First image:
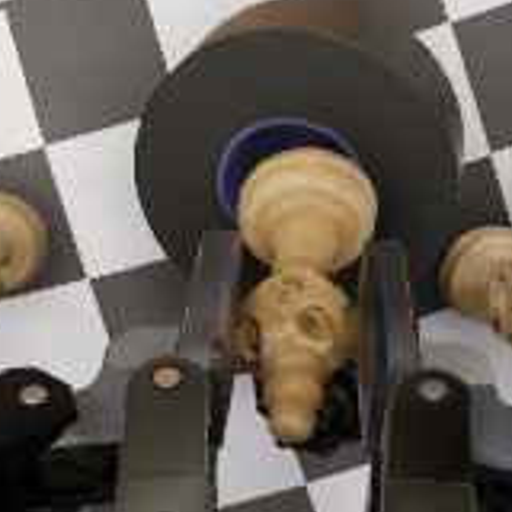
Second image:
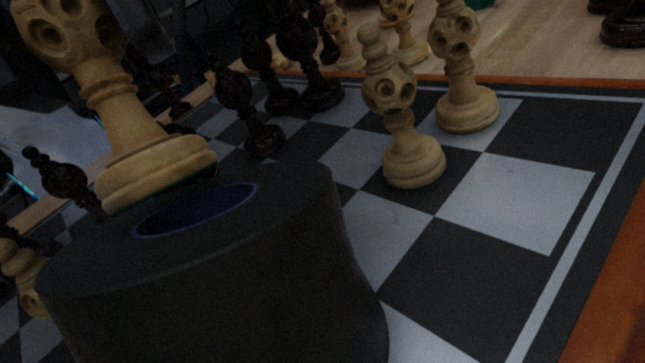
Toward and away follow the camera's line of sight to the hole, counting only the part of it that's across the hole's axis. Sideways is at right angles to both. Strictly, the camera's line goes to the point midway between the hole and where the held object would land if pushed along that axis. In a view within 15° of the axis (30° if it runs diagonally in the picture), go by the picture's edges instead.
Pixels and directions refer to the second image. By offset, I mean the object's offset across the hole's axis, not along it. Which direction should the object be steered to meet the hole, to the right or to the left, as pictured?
It should be steered to the right.

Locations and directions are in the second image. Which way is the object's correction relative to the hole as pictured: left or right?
Right

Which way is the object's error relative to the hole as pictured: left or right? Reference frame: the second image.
Left

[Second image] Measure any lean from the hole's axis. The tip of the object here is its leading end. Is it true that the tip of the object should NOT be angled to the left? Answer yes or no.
no

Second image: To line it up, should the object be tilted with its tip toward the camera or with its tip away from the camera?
Tilt it 9° with its tip away from the camera.
